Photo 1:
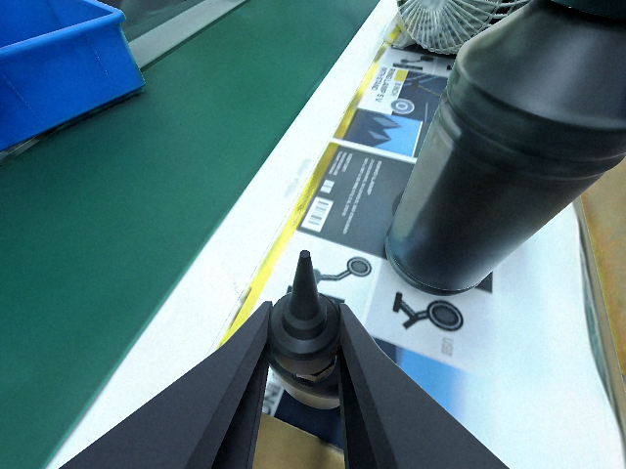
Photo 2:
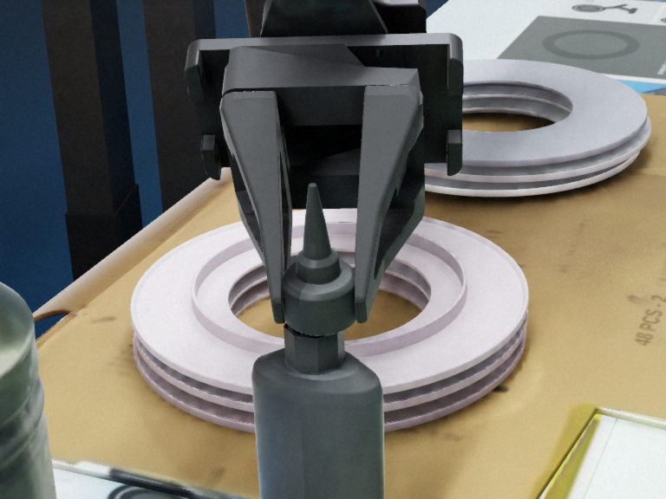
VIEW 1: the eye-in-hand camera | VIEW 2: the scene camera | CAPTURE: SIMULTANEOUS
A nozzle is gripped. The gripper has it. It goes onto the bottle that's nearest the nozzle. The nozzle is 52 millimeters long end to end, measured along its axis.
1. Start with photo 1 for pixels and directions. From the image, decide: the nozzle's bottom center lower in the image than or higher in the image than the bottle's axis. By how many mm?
1.9 mm higher
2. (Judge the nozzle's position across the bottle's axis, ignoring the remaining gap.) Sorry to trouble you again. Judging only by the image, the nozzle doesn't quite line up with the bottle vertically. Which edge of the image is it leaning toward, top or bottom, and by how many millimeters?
Top, 1.9 mm
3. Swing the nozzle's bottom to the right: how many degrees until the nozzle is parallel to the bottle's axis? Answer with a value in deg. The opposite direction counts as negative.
1
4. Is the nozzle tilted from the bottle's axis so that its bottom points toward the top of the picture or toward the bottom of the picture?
Down
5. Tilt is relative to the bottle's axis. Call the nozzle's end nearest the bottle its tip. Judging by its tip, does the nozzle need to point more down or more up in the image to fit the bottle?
up
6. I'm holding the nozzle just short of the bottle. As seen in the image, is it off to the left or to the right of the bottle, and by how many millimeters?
To the left, 2.9 mm
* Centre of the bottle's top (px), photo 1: (312, 347)
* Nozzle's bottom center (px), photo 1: (304, 339)
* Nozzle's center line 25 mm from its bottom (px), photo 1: (304, 307)
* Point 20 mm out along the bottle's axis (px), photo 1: (312, 333)
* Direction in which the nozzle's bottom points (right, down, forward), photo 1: [-0.02, 0.68, 0.73]
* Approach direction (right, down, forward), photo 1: [-0.01, 0.57, 0.82]
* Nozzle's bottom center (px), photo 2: (321, 313)
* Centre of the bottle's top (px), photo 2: (313, 323)
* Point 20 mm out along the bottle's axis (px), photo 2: (311, 272)
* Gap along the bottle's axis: 5.0 mm
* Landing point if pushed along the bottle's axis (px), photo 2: (321, 326)
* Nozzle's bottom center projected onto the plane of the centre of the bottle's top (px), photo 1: (304, 342)
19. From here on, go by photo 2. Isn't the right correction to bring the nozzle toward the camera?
No
